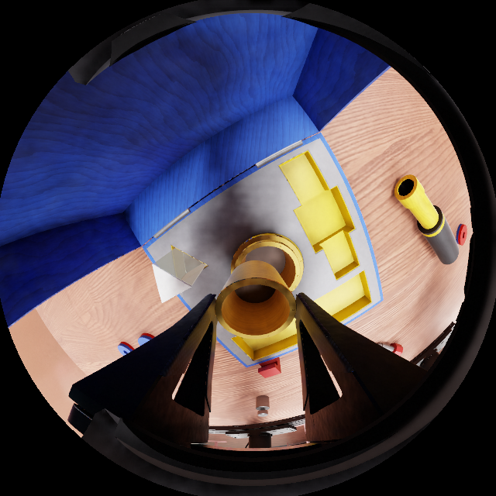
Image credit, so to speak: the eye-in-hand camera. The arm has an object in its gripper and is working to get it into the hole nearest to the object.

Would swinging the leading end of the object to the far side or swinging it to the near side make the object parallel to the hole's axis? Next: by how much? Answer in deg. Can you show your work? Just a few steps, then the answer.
If it were straight, the object would be seen about 28° from end-on
It's seen about 32° from end-on
Its back end leans 32 - 28 = 4° to the far side, so its leading end points to the near side
Answer: Far side, 4°
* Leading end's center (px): [255, 283]
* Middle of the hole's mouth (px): [267, 273]
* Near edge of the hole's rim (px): [265, 246]
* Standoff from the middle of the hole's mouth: 15.1 mm
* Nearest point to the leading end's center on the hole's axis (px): [268, 283]
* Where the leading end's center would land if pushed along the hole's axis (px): [255, 273]
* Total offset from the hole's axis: 9.3 mm
